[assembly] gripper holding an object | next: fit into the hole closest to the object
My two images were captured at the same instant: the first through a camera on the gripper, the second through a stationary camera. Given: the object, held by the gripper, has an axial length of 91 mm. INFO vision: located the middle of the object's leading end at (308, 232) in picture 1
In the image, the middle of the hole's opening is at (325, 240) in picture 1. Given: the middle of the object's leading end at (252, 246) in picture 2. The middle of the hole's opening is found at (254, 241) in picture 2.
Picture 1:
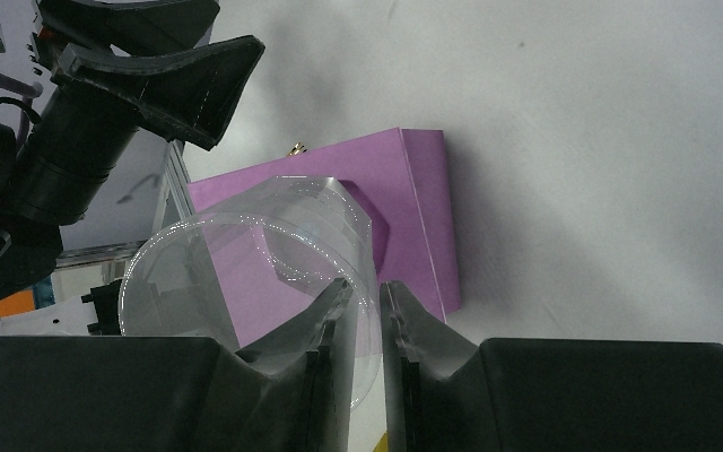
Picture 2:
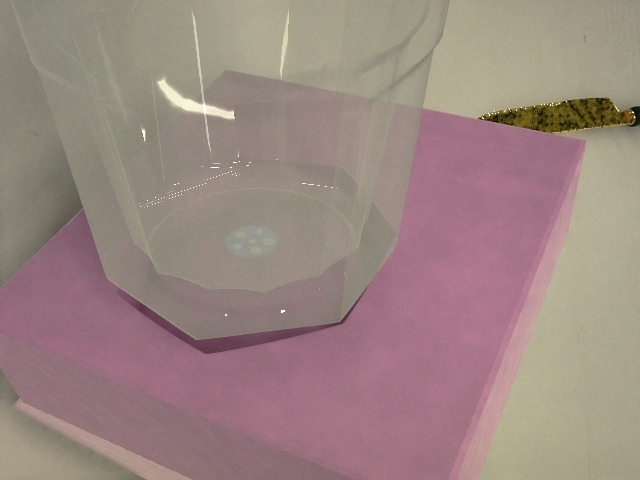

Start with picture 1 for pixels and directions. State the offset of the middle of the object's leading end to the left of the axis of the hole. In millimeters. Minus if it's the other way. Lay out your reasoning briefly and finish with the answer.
Leading end at (308, 232), hole at (325, 240)
Gap along the axis ≈ 7.8 mm
Pushed straight in, it lands at (312, 229)
Its miss has a component of 13.6 px to the left
Scale that way ≈ 1.84 px/mm
Offset = 13.6 / 1.84 = 7.4 mm
Final answer: +7.4
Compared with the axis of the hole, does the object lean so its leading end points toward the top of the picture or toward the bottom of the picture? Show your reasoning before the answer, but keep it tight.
Leading end at (308, 232)
50 mm back along its center line: (282, 278)
If it were straight, that would be at (277, 258)
The difference has a component of 20.5 px toward the bottom of the picture
At about 2.4 px/mm, that's 20.5 / 2.4 = 8.5 mm
Its tail end leans asin(8.5 / 50) = 10° that way, so its leading end points toward the top of the picture
Final answer: Up
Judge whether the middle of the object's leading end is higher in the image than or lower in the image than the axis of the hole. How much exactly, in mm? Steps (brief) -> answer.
Leading end at (308, 232), hole at (325, 240)
Gap along the axis ≈ 7.8 mm
Pushed straight in, it lands at (312, 229)
Its miss has a component of 11.6 px toward the top of the picture
Scale that way ≈ 1.83 px/mm
Offset = 11.6 / 1.83 = 6.3 mm
Final answer: 6.3 mm higher
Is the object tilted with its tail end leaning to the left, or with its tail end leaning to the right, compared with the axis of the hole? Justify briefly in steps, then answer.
Leading end at (308, 232)
50 mm back along its center line: (282, 278)
If it were straight, that would be at (277, 258)
The difference has a component of 3.2 px to the right
At about 2.42 px/mm, that's 3.2 / 2.42 = 1.3 mm
Its tail end leans asin(1.3 / 50) = 1° that way, so its leading end points to the left
Final answer: Right
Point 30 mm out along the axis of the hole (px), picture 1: (312, 256)
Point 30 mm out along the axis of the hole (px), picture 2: (233, 145)
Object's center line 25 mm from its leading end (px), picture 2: (246, 151)
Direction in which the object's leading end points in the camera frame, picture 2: [-0.01, 0.81, 0.58]
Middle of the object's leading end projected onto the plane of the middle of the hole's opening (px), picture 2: (257, 268)
